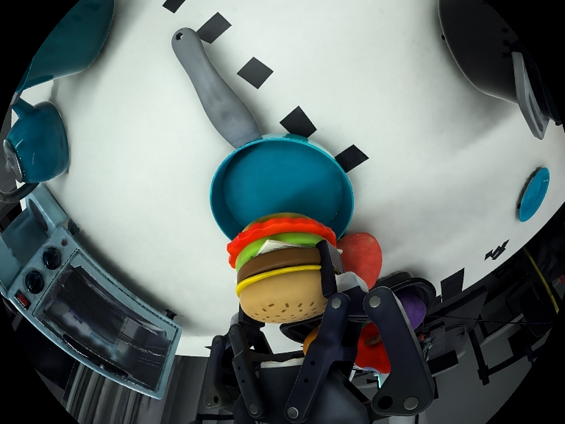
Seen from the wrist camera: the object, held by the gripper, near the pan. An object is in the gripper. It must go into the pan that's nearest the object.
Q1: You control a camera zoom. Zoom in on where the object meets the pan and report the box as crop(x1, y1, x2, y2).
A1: crop(120, 50, 440, 370)
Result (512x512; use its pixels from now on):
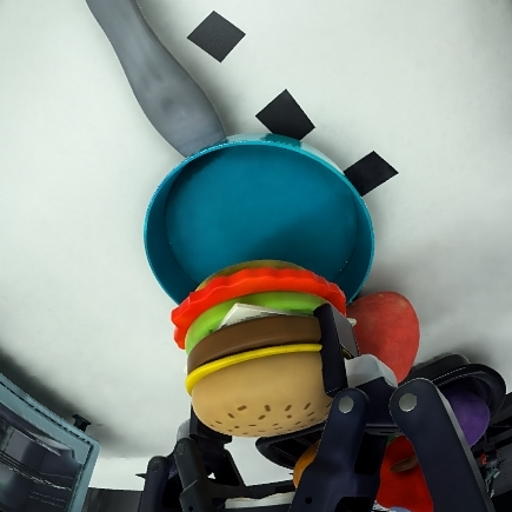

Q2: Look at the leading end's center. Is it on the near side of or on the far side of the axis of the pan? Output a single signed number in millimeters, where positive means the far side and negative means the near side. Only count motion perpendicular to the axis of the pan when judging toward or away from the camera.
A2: +16

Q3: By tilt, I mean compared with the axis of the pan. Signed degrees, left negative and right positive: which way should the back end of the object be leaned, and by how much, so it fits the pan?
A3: -14°

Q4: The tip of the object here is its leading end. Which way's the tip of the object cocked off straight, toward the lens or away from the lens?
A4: Toward

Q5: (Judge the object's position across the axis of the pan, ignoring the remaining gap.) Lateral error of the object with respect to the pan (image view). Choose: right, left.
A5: Right

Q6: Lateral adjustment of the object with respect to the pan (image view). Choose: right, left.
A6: Left

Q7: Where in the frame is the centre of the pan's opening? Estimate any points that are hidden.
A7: (256, 257)

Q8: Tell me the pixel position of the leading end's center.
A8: (255, 298)

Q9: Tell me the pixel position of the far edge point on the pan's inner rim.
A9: (247, 333)

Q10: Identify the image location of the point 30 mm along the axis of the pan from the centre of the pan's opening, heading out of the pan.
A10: (250, 300)

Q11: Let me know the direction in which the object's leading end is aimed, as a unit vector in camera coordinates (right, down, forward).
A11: [-0.15, -0.75, 0.65]

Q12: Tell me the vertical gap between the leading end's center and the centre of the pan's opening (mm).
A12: 11 mm

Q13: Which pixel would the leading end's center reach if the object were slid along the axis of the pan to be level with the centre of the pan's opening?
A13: (257, 283)
